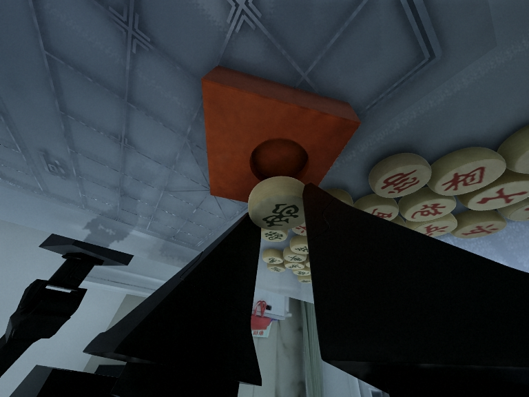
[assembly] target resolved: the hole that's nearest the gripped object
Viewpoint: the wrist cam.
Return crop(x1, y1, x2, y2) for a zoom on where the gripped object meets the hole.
crop(220, 130, 340, 250)
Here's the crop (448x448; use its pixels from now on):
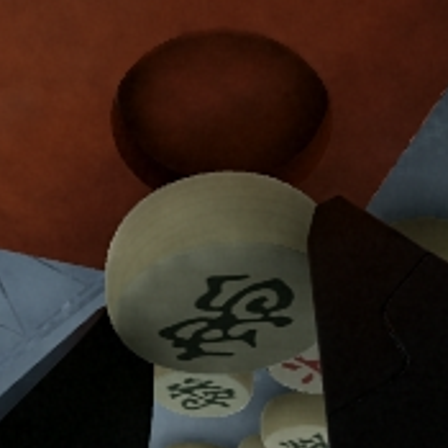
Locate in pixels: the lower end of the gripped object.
(219, 250)
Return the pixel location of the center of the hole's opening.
(219, 131)
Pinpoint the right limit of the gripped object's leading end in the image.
(327, 246)
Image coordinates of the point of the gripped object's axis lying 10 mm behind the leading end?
(225, 300)
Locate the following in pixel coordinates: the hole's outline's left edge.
(111, 127)
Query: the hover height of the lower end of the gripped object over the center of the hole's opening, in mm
18.3
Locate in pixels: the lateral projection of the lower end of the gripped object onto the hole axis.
(214, 208)
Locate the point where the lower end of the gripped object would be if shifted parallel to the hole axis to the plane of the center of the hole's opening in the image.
(223, 174)
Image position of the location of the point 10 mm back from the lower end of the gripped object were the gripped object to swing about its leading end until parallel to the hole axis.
(216, 300)
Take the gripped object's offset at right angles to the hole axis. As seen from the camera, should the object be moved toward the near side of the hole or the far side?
near
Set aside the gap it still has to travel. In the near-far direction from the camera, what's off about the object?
It's too far from the camera.
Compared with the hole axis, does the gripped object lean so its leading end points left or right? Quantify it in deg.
7 degrees left
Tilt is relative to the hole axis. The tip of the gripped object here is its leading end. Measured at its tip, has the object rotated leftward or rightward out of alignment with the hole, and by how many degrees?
Leftward, 7°
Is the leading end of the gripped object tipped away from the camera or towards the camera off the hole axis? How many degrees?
1 degree away
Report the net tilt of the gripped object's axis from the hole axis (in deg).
7
